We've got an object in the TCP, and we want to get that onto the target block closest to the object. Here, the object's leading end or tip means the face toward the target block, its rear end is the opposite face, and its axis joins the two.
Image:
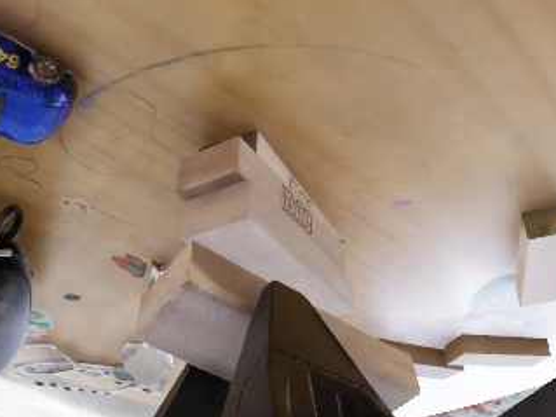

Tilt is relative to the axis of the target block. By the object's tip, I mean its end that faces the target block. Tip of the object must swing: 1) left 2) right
2
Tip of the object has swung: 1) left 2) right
1
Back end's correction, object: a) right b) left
b
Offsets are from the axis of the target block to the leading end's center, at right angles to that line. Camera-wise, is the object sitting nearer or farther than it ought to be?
nearer
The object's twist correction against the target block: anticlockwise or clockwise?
The twist correction is clockwise.
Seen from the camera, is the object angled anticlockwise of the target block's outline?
Yes
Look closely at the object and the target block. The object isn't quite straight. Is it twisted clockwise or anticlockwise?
anticlockwise
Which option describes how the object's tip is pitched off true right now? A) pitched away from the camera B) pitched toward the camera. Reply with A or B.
A
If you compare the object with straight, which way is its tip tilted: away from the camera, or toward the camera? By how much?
Away from the camera, 20.0 degrees
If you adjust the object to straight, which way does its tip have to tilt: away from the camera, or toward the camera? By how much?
Toward the camera, 20.0 degrees
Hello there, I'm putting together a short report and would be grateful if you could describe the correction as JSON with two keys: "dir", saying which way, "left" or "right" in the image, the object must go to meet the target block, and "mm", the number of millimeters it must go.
{"dir": "left", "mm": 3.0}
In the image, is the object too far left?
No
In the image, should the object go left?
Yes
